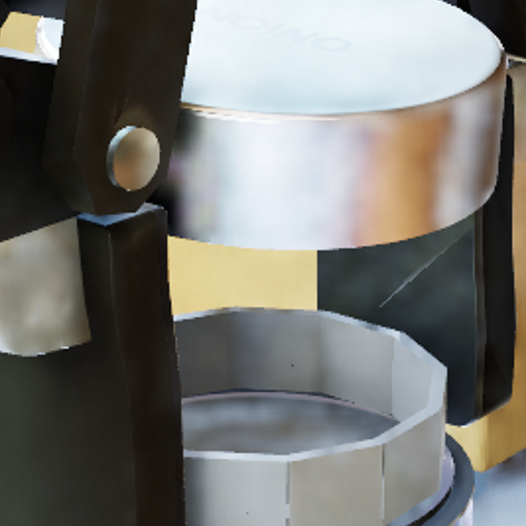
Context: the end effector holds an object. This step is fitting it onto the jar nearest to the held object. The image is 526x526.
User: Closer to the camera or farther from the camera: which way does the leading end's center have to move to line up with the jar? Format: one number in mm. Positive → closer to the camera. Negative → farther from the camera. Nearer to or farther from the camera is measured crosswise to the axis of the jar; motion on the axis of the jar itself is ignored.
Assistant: -0.2

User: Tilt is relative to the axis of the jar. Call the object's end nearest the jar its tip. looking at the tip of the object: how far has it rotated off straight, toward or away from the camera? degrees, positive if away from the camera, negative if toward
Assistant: +2°

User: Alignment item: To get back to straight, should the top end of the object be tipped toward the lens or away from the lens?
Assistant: The top end should be tipped 2° away from the lens.

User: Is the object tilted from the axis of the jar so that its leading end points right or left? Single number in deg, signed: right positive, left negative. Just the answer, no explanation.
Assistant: -3

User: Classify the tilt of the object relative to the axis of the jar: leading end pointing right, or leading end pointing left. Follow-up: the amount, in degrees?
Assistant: left, 3 degrees

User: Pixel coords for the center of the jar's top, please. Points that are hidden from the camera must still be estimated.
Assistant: (258, 378)

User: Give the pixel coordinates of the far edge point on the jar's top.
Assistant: (259, 306)

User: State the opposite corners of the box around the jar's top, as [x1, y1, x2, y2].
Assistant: [65, 306, 447, 461]

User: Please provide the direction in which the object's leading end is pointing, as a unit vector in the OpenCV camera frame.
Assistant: [-0.10, 0.90, 0.43]

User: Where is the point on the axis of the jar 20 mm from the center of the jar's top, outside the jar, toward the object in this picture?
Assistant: (259, 186)

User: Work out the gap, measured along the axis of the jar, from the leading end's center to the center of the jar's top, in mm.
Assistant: 22.7 mm

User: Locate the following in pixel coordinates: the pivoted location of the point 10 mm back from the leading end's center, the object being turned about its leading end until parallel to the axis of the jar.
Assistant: (268, 58)

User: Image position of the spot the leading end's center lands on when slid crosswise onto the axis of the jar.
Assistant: (259, 159)

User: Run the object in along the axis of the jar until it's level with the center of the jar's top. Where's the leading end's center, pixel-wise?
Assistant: (266, 379)
